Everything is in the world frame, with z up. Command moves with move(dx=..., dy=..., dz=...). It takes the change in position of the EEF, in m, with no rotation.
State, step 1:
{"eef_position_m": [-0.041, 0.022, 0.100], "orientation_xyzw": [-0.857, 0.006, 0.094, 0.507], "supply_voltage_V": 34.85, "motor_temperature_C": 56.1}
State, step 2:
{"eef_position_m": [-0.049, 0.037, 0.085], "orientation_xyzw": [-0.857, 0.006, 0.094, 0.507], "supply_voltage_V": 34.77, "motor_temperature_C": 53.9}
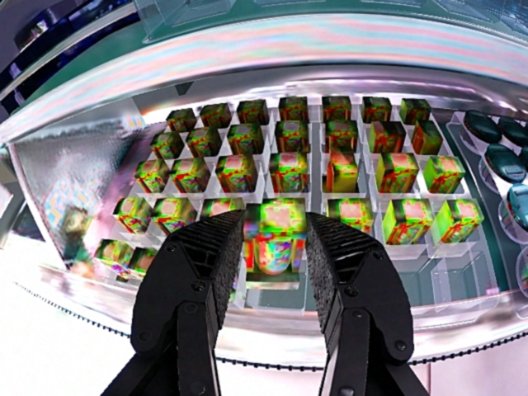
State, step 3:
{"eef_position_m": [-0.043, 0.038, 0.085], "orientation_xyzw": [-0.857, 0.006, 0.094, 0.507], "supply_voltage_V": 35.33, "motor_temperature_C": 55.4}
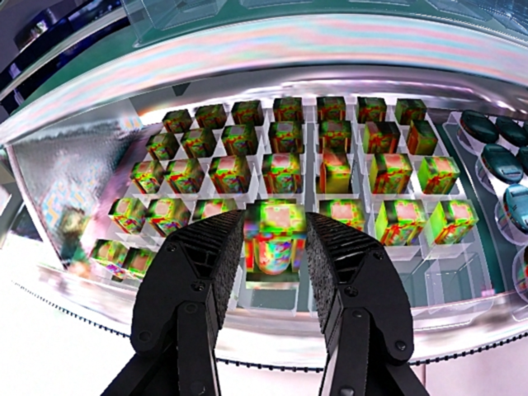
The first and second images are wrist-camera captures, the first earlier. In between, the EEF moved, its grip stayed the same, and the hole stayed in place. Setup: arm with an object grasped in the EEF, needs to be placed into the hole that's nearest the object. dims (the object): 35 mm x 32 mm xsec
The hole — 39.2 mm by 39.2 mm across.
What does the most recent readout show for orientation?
[-0.857, 0.006, 0.094, 0.507]

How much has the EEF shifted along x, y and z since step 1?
[-0.002, 0.016, -0.015]
